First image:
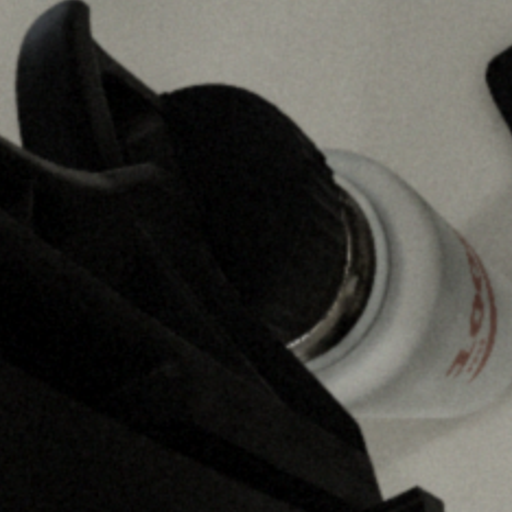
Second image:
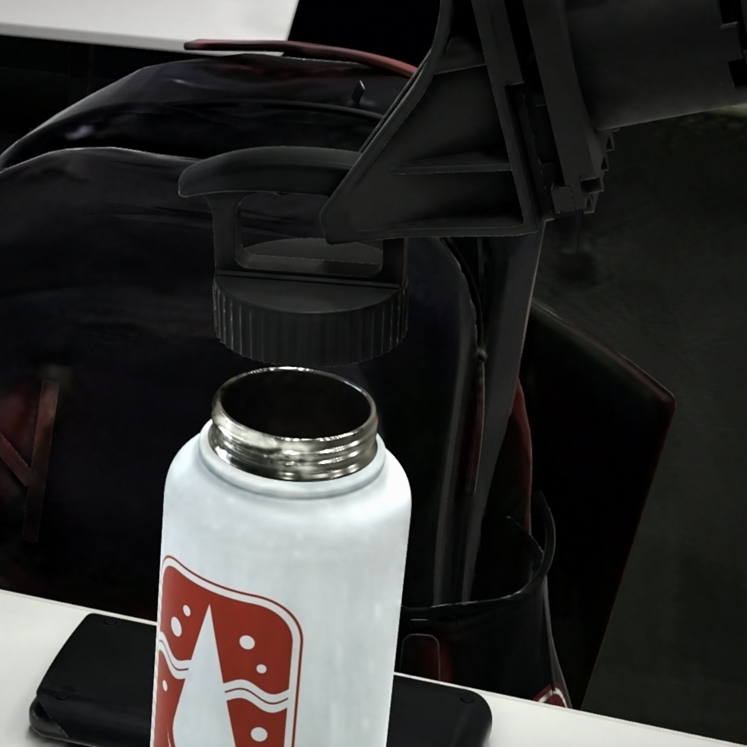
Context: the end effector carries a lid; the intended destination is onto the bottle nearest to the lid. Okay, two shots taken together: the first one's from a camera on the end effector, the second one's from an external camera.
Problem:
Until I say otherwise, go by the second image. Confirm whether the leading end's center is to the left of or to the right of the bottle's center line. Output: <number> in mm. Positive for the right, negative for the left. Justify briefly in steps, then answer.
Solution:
Leading end at (310, 328), bottle at (296, 402)
Gap along the axis ≈ 28.6 mm
Pushed straight on, it lands at (304, 399)
Its miss has a component of 8.6 px to the right
Scale that way ≈ 2.77 px/mm
Offset = 8.6 / 2.77 = 3.1 mm
Final answer: 3.1

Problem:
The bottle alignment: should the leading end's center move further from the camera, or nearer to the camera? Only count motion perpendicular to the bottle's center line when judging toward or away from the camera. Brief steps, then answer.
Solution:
The second image: leading end at (310, 328), bottle at (296, 402)
The first image: leading end at (221, 238), bottle at (257, 257)
Let g be the gap along the axis, d the offset away from the second image's camera, and s the offset to the right in the second image
s ≈ 3.1 mm
In the second image it looks 26.7 mm out along the axis: 0.89 g + 0.46 d = 26.7
In the first image it looks -0.7 mm across the axis (down is positive): -0.86 d + 0.52 s = -0.7
Solving: g = 28.6 mm, d = 2.7 mm
Final answer: nearer

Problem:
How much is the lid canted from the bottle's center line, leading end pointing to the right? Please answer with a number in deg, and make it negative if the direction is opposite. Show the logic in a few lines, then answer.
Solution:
Leading end at (310, 328)
50 mm back along its center line: (311, 197)
If it were straight, that would be at (321, 199)
The difference has a component of 10.7 px to the left
At about 2.87 px/mm, that's 10.7 / 2.87 = 3.7 mm
Its back end leans asin(3.7 / 50) = 4° that way, so its leading end points to the right
Final answer: 4

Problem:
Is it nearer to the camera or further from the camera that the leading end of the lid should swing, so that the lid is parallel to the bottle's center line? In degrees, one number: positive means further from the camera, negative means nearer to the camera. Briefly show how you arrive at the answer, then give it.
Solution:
If it were straight, the lid would be seen about 64° from end-on
It's seen about 66° from end-on
Its back end leans 66 - 64 = 2° further from the camera, so its leading end points nearer to the camera
Final answer: 2
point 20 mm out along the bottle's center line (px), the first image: (224, 242)
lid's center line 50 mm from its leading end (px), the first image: (100, 167)
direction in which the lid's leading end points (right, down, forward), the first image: [0.52, 0.43, 0.74]
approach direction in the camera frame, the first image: [0.51, 0.37, 0.78]
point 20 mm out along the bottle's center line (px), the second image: (300, 352)
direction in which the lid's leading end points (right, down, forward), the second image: [-0.01, 0.91, 0.42]
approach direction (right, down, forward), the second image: [-0.09, 0.89, 0.45]
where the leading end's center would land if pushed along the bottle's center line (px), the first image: (270, 259)

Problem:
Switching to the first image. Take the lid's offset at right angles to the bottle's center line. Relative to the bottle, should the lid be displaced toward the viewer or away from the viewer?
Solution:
Away from the viewer

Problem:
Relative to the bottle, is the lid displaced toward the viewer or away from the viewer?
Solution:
Toward the viewer
